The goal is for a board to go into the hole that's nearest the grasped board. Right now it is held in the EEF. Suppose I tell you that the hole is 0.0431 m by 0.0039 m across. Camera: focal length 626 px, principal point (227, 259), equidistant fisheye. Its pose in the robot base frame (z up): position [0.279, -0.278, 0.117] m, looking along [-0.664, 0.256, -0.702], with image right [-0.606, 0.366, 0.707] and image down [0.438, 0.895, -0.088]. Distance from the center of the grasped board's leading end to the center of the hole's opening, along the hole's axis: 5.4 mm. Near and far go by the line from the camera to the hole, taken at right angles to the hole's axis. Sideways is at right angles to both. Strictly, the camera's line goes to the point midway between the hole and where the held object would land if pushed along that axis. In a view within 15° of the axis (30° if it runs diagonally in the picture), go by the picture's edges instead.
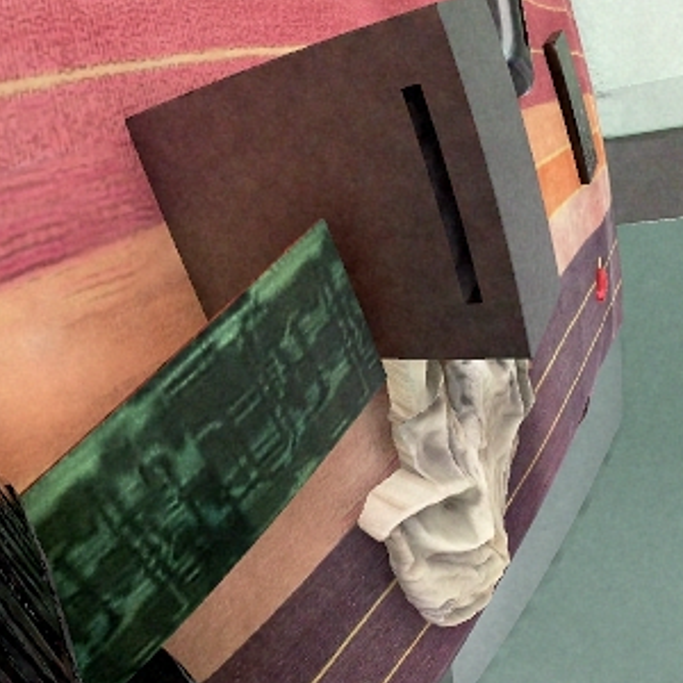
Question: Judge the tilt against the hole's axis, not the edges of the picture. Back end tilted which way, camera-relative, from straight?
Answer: Away from the camera.
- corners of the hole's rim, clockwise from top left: (400, 88), (420, 83), (483, 303), (464, 304)
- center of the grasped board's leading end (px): (357, 303)
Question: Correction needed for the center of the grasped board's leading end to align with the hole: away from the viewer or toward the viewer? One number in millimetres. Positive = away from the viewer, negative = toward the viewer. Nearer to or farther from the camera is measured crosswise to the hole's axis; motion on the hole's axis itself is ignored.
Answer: -28
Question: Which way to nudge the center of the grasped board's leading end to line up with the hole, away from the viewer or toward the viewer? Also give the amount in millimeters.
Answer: toward, 28 mm
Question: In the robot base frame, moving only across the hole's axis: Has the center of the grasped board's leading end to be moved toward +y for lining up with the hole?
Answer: no
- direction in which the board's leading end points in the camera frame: [0.63, -0.55, 0.54]
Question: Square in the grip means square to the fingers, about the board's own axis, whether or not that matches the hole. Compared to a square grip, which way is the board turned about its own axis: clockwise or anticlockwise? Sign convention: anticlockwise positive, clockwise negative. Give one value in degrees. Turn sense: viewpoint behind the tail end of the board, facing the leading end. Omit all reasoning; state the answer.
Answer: -1
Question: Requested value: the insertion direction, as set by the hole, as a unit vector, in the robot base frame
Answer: [-1.00, 0.00, 0.00]
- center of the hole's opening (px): (446, 199)
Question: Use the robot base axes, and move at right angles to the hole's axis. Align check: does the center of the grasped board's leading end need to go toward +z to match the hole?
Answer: yes
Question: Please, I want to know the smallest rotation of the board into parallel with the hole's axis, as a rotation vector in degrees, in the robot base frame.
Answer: [0, -7, -7]
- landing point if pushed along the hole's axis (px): (368, 290)
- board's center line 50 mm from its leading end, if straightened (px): (200, 462)
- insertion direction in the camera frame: [0.61, -0.44, 0.66]
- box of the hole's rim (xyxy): [400, 83, 483, 304]
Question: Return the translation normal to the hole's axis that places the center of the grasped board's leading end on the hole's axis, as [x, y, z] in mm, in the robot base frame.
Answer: [0.0, -17.0, 22.8]
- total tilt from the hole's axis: 10°
